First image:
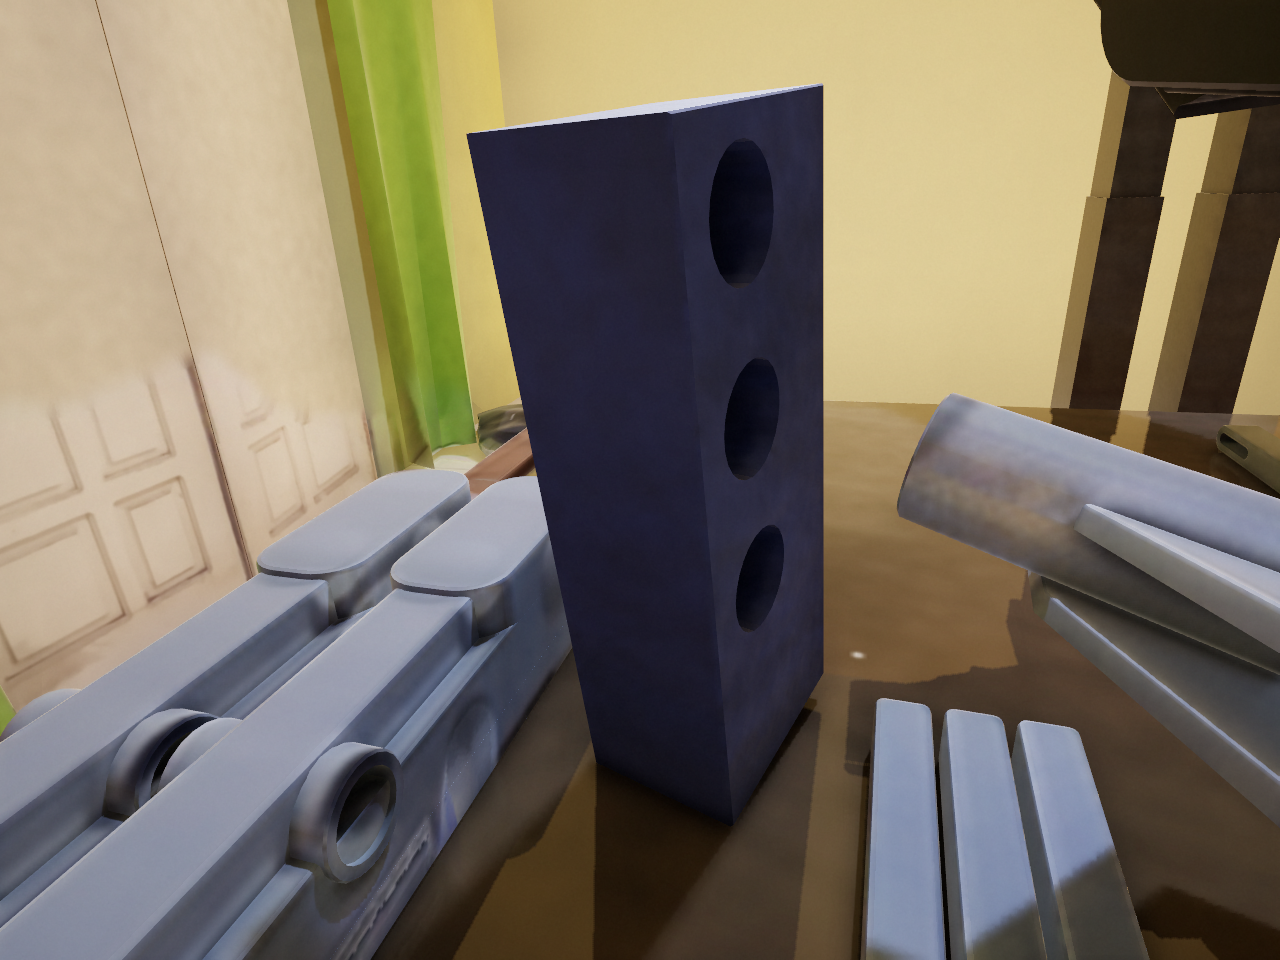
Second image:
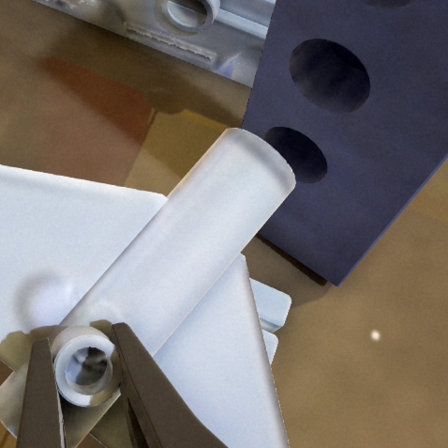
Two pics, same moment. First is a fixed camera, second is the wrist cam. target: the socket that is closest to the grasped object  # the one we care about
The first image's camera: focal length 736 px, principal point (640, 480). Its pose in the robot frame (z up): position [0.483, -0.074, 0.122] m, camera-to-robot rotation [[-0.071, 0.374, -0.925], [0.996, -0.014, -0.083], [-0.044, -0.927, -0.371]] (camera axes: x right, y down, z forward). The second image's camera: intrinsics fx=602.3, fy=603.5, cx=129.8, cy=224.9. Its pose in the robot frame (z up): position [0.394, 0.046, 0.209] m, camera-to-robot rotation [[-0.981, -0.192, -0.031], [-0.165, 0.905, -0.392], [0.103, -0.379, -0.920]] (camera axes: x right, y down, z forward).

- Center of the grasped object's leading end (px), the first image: (924, 454)
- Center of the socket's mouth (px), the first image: (753, 419)
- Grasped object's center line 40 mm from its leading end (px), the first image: (1188, 553)
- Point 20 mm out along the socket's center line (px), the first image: (854, 434)
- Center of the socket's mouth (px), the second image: (328, 77)
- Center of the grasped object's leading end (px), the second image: (259, 158)
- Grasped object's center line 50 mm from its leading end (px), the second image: (132, 306)
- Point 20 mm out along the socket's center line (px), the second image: (288, 123)
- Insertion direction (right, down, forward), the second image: [0.63, -0.69, 0.35]
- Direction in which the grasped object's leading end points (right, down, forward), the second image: [0.65, -0.74, 0.14]
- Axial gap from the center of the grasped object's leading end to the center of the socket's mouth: 32 mm
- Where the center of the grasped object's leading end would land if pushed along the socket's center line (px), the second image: (325, 81)
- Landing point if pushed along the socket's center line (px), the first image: (753, 428)
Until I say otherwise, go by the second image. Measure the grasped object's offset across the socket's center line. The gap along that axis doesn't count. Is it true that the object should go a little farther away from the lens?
No
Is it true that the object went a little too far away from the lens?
Yes
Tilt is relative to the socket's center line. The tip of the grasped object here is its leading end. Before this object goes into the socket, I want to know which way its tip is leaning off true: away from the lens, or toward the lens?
Toward the lens
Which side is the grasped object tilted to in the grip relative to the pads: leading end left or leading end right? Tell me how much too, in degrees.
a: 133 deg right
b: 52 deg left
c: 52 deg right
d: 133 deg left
c
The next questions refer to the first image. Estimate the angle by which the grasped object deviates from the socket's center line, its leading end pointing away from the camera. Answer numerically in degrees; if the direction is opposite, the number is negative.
-3
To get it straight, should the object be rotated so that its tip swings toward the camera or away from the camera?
Away from the camera
